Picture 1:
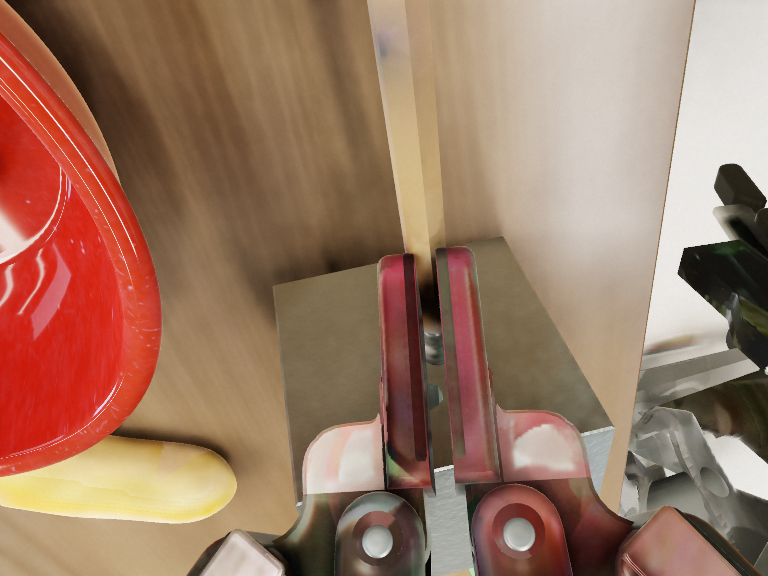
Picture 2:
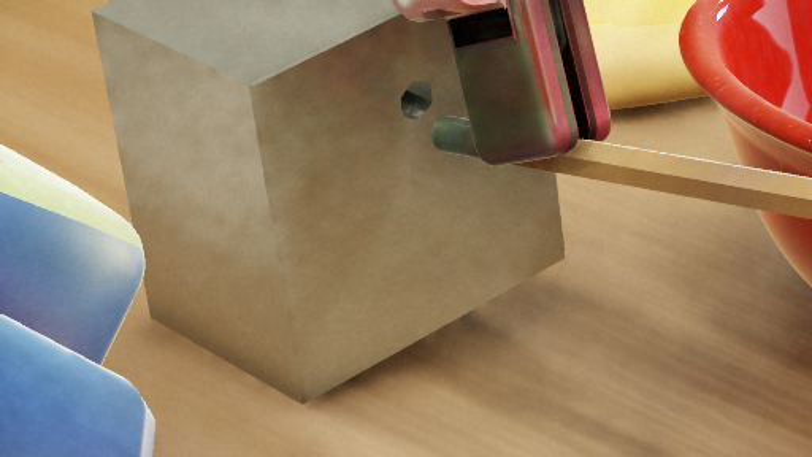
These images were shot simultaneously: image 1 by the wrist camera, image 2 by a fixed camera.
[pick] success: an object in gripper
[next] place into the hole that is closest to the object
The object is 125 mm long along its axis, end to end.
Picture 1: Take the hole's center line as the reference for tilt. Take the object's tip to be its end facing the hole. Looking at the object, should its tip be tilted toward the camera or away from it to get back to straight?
toward
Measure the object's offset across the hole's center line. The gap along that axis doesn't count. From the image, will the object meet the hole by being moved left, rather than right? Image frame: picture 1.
Yes
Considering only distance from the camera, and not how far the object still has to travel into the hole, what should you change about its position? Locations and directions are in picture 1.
Move it closer to the camera
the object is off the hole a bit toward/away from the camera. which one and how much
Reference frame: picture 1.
away, 2.2 mm
